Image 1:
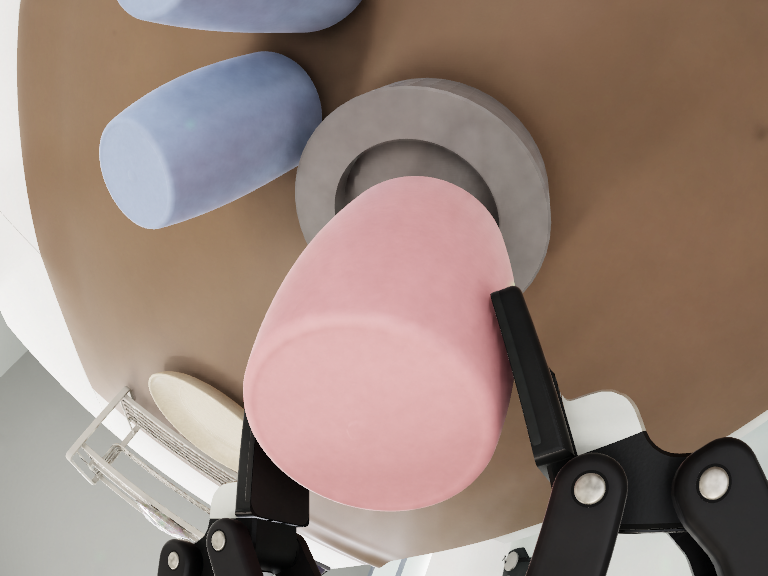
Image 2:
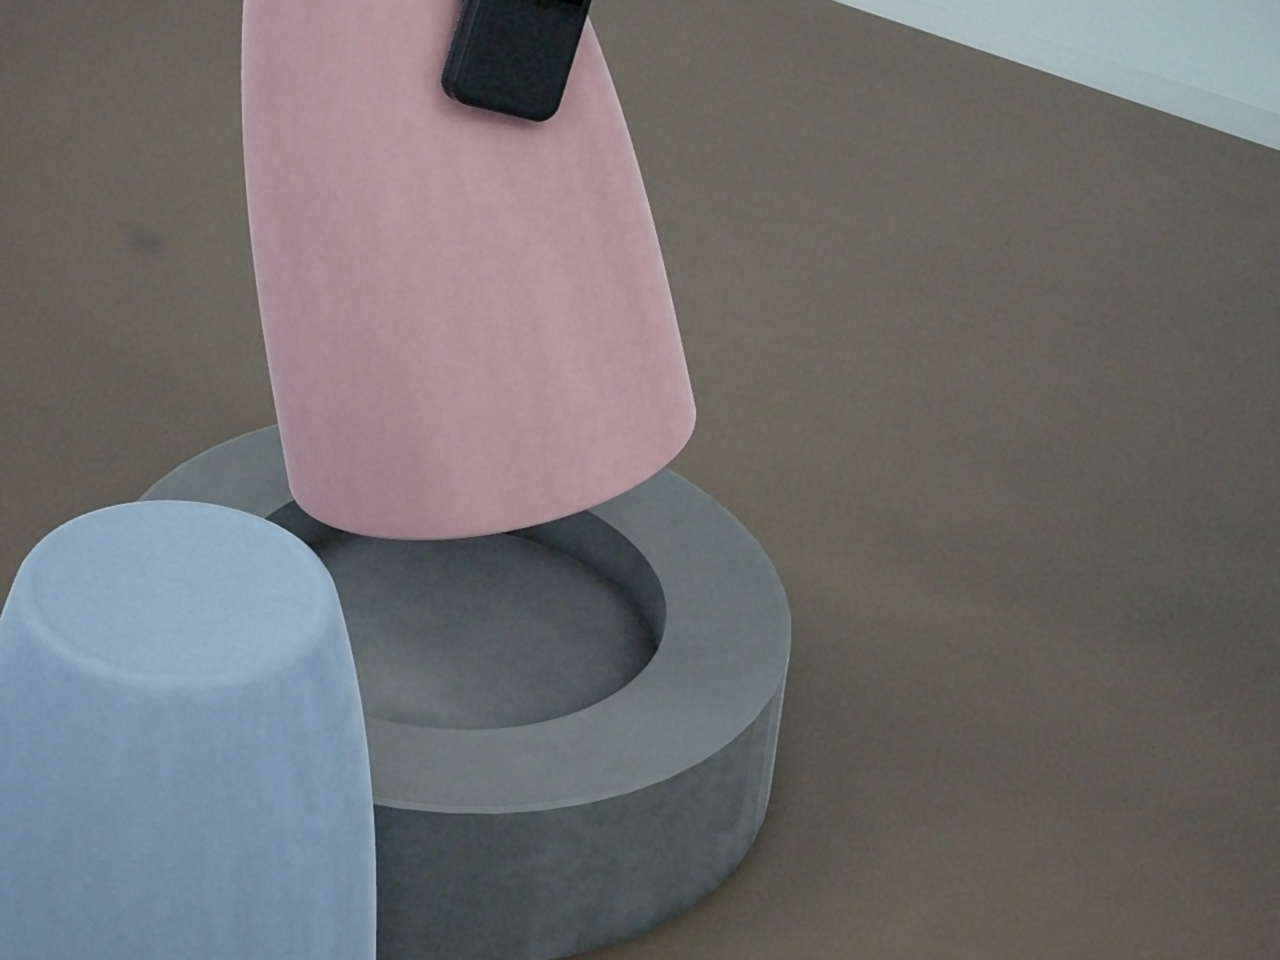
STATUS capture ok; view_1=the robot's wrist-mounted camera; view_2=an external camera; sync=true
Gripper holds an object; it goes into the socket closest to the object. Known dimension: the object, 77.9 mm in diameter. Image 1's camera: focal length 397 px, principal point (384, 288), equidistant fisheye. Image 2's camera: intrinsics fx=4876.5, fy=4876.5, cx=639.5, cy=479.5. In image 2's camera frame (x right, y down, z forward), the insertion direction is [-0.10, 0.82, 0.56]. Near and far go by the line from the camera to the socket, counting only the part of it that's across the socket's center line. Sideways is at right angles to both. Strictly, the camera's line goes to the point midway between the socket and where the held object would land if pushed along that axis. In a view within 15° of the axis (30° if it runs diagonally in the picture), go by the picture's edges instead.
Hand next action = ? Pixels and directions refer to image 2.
Swing the object's rear end 15° right and 9° toward the camera, pivoting on its leading end. Shift the object 6.0 mm left and 9.8 mm toward the camera. Then push it straight in.
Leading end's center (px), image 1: (416, 266)
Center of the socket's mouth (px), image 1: (412, 222)
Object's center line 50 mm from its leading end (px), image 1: (400, 316)
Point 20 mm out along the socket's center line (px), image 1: (400, 242)
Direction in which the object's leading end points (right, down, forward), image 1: [0.17, -0.36, 0.92]
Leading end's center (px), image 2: (492, 448)
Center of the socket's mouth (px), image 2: (447, 596)
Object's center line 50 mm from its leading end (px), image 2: (445, 204)
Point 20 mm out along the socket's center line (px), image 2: (455, 509)
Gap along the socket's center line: 28.0 mm
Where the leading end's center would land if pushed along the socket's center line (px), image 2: (481, 569)
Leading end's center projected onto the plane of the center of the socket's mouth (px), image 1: (431, 236)
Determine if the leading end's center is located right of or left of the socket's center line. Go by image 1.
Right
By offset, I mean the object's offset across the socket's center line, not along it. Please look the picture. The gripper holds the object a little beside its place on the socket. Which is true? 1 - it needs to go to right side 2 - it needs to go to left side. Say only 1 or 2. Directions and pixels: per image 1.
2
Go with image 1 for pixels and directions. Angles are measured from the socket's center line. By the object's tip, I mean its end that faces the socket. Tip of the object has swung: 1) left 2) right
1
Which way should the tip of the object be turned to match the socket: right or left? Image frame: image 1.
Right
